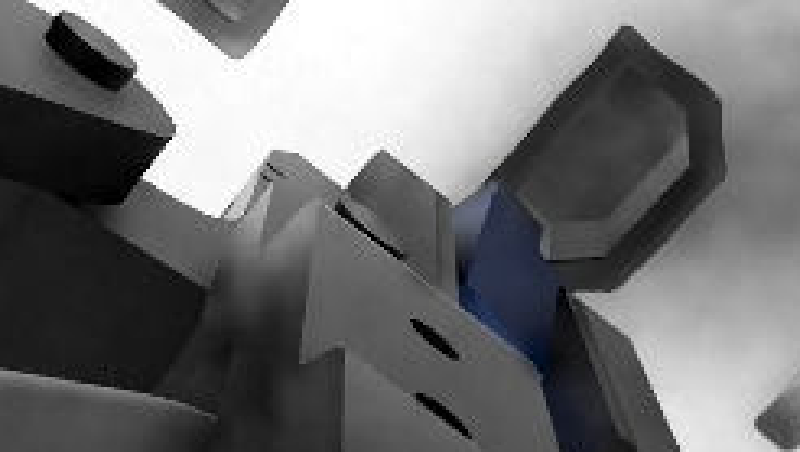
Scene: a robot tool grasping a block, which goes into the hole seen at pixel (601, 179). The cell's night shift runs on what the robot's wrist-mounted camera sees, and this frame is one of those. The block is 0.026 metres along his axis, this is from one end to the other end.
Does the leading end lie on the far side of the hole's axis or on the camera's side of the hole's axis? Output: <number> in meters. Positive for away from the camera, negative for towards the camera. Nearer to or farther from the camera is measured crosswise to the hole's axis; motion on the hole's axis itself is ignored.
+0.0075
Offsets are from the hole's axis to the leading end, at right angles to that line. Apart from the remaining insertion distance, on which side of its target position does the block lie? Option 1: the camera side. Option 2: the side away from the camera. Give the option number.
2
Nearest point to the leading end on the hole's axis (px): (600, 199)
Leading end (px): (453, 258)
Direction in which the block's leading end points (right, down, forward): [0.20, -0.40, 0.89]
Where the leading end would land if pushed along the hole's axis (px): (459, 237)
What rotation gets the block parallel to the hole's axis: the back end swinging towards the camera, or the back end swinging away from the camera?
Towards
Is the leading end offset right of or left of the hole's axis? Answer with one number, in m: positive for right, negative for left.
-0.0115
